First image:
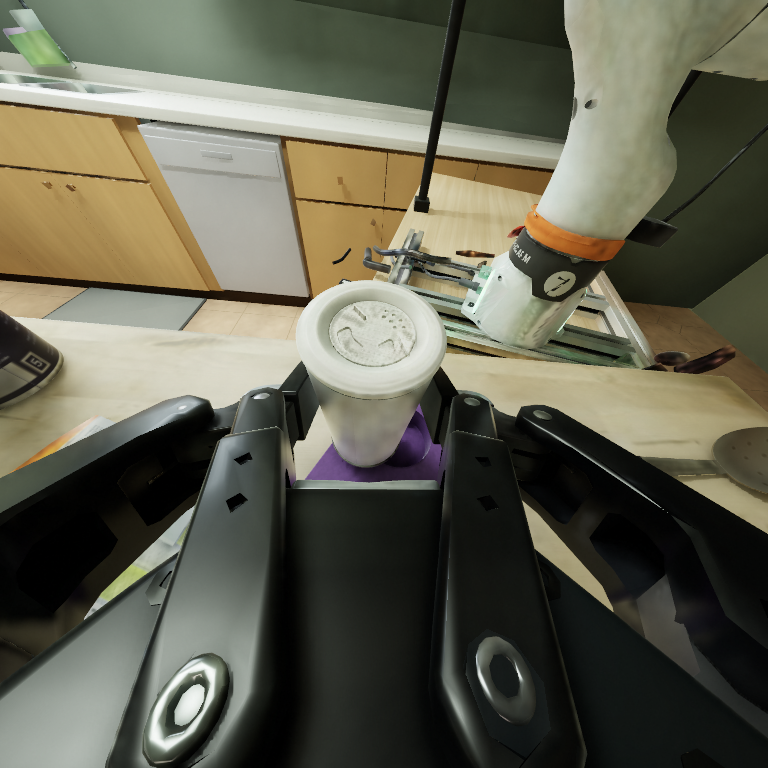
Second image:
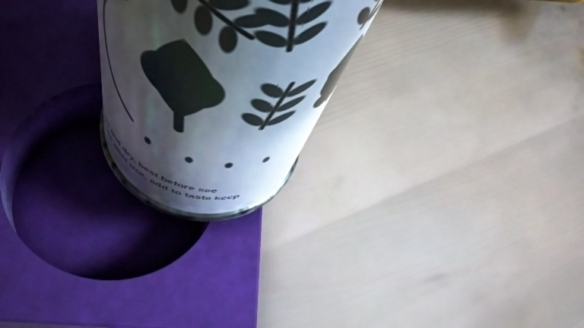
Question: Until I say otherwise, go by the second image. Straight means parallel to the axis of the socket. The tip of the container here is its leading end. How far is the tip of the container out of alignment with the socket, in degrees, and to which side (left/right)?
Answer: 3 degrees, right
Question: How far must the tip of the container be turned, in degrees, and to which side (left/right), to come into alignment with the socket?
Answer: 3 degrees, left
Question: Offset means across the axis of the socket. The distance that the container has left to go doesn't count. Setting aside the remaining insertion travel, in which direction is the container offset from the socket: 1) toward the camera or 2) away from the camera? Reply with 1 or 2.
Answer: 2
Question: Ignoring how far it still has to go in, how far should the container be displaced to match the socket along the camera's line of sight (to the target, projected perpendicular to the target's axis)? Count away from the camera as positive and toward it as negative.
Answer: -16 mm
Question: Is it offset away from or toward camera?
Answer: Away
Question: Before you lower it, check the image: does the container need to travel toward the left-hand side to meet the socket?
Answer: Yes
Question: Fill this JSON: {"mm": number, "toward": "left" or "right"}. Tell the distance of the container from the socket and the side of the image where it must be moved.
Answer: {"mm": 18, "toward": "left"}
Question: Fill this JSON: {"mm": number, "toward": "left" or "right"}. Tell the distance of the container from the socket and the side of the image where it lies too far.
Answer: {"mm": 18, "toward": "right"}
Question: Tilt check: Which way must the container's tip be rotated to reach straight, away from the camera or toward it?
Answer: The tip must be rotated 6° away from the camera.
